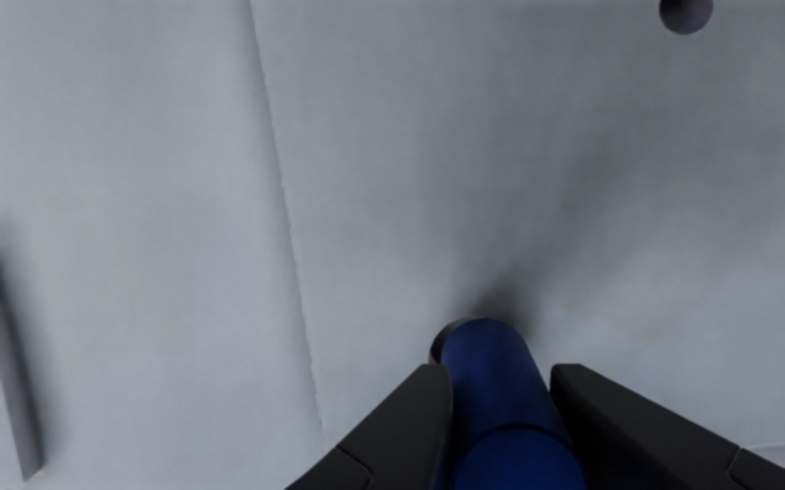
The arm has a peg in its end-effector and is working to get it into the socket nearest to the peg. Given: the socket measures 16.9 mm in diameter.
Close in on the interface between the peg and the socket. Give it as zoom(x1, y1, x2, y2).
zoom(280, 180, 590, 490)
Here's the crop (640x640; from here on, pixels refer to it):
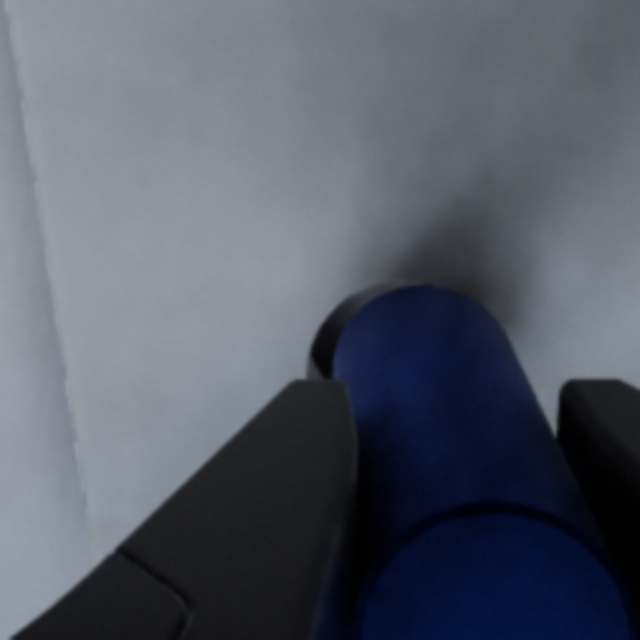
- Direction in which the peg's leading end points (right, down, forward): [0.04, -0.15, 0.99]
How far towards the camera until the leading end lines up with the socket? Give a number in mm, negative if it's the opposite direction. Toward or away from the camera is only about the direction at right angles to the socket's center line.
-2
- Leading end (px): [423, 370]
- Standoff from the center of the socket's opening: 6 mm
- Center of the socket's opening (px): [401, 372]
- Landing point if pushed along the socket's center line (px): [418, 350]
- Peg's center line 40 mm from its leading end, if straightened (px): [480, 578]
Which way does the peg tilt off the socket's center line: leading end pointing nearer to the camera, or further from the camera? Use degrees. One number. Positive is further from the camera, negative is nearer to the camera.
+1.2
